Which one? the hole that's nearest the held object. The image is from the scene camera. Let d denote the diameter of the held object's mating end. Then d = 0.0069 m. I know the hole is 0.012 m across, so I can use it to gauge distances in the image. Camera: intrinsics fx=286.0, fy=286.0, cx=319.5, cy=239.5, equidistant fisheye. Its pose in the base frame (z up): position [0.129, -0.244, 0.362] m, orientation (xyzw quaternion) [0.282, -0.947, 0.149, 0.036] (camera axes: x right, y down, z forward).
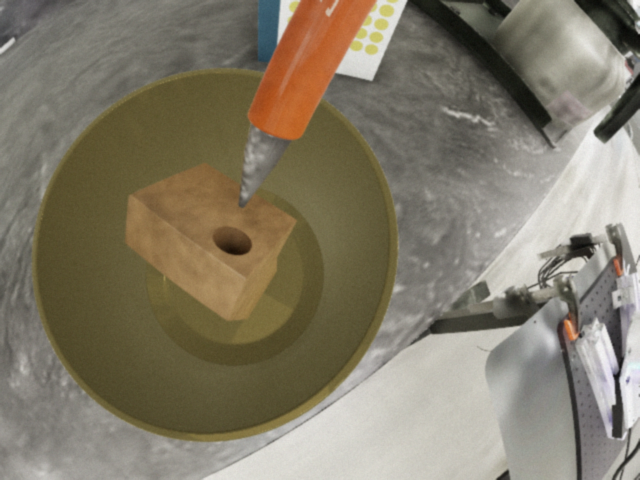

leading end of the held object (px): [241, 206]
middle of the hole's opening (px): [232, 240]
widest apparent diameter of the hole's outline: 41 px
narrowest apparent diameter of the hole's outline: 26 px
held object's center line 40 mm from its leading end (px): [312, 46]
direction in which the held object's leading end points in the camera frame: [-0.44, 0.68, 0.59]
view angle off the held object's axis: 53°
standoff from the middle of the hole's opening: 15.0 mm
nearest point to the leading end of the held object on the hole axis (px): [249, 198]
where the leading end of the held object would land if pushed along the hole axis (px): [224, 250]
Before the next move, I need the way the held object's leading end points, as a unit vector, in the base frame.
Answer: [0.01, 0.60, -0.80]
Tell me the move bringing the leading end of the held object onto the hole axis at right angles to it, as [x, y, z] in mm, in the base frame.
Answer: [0.8, -4.0, -3.5]
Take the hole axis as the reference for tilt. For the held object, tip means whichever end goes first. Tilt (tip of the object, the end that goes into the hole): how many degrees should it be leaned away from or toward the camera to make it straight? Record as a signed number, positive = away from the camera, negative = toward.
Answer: -5°
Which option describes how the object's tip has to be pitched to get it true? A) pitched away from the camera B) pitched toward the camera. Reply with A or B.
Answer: B
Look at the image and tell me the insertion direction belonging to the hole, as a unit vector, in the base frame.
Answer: [0.00, 0.66, -0.75]
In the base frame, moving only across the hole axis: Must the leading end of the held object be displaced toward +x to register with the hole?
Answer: yes
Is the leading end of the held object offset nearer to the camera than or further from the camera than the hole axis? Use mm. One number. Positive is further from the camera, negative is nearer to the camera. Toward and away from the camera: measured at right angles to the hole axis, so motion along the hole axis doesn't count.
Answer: -5.3
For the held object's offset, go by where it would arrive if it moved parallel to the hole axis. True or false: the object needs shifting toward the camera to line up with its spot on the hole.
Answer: False
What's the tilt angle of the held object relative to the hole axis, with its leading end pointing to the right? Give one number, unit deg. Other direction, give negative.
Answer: 1
